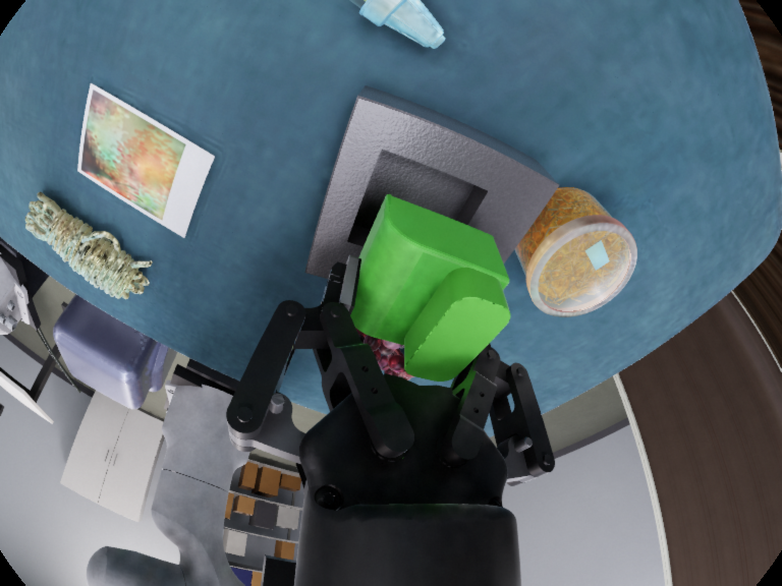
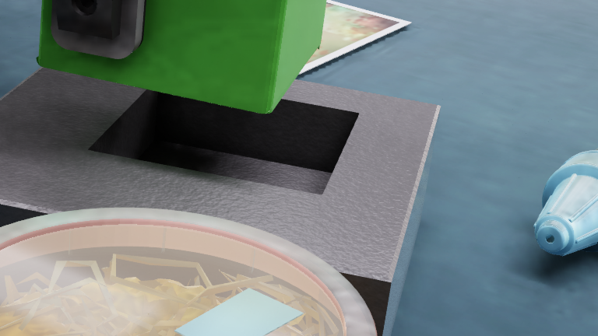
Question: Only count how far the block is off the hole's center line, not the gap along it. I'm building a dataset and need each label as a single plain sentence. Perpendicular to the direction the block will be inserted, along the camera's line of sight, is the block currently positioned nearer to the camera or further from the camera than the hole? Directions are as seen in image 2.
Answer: It is positioned nearer to the camera.
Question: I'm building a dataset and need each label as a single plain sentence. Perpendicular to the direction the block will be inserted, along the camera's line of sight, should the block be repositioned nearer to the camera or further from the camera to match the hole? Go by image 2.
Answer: It should be repositioned further from the camera.
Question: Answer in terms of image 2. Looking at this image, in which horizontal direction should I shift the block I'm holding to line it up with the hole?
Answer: To the right.
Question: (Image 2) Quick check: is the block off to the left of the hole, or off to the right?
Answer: It's off to the left.
